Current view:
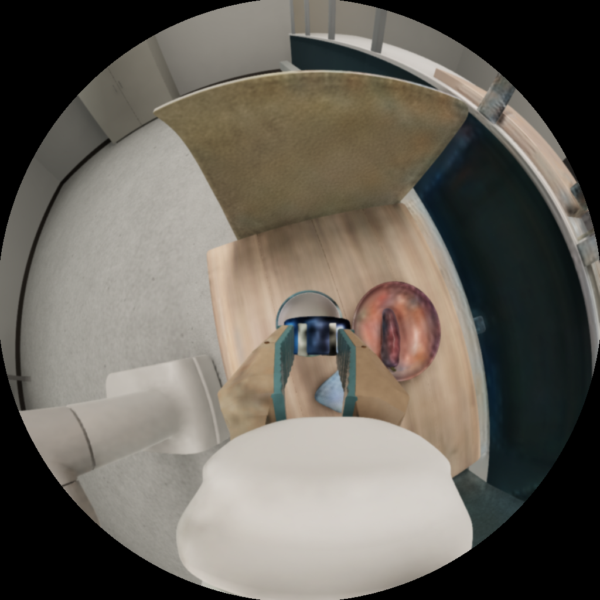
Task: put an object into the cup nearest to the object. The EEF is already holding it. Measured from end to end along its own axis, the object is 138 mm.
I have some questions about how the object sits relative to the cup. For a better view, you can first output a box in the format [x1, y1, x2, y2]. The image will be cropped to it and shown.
[210, 200, 410, 400]
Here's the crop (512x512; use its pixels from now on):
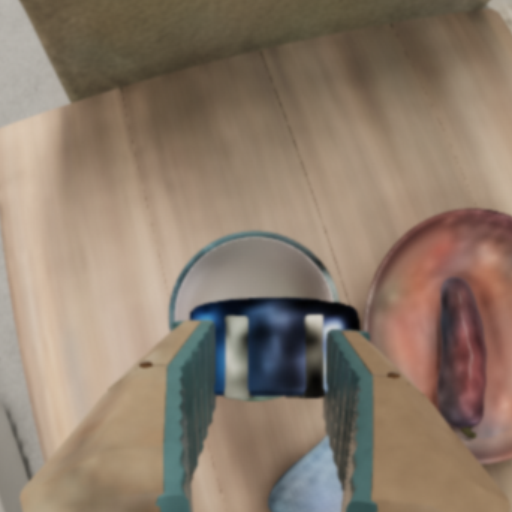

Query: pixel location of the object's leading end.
(268, 369)

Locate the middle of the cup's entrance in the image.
(254, 313)

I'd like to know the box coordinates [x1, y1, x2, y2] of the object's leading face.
[220, 341, 316, 397]

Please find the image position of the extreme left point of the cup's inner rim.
(173, 314)

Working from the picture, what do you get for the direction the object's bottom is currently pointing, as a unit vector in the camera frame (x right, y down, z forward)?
[0.06, 0.26, 0.96]

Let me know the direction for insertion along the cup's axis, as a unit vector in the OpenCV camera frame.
[0.04, 0.25, 0.97]

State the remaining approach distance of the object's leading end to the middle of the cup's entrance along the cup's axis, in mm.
Hard to tell when looking along the axis: about 4 to 37 mm. A side view would settle it.

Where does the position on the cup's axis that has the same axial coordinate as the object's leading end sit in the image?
(254, 311)

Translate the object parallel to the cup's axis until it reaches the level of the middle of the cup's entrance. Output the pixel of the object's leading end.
(268, 370)

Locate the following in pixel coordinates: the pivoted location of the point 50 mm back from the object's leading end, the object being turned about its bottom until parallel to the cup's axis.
(271, 365)

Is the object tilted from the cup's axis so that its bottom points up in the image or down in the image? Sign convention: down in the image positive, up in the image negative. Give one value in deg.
0.8

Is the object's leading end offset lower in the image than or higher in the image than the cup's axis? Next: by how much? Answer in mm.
lower, 34 mm

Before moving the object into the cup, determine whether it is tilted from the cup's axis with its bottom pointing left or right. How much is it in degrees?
right, 1.0°
